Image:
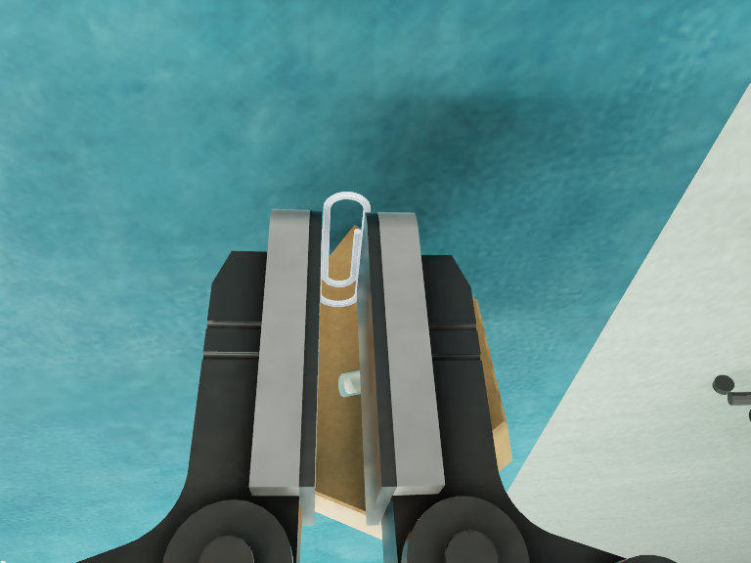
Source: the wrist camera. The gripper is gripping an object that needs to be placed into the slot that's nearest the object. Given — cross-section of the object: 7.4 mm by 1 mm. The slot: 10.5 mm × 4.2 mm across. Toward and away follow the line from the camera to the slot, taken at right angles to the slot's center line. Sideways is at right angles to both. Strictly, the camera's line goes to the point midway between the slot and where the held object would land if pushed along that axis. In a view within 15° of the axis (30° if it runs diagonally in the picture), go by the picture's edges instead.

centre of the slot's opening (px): [370, 379]
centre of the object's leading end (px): [337, 305]
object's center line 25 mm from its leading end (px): [343, 207]
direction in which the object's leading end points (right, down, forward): [-0.08, 0.56, 0.83]
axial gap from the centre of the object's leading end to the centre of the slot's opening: 24 mm
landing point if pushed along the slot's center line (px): [369, 370]
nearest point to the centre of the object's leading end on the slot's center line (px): [337, 315]
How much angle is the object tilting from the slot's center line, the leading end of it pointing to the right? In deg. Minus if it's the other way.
-15
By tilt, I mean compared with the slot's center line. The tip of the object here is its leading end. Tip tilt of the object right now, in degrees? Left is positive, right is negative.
+15°
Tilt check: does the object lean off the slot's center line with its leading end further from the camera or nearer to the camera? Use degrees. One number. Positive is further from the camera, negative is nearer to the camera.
+9
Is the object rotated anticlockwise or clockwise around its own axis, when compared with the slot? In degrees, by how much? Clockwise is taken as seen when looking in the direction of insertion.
clockwise, 5 deg
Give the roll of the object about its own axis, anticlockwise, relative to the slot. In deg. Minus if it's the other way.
-5
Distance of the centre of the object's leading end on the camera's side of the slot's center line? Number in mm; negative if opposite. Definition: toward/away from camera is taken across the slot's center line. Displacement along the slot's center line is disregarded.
-2
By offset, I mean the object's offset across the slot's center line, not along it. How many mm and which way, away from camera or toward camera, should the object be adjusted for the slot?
2 mm toward the camera.
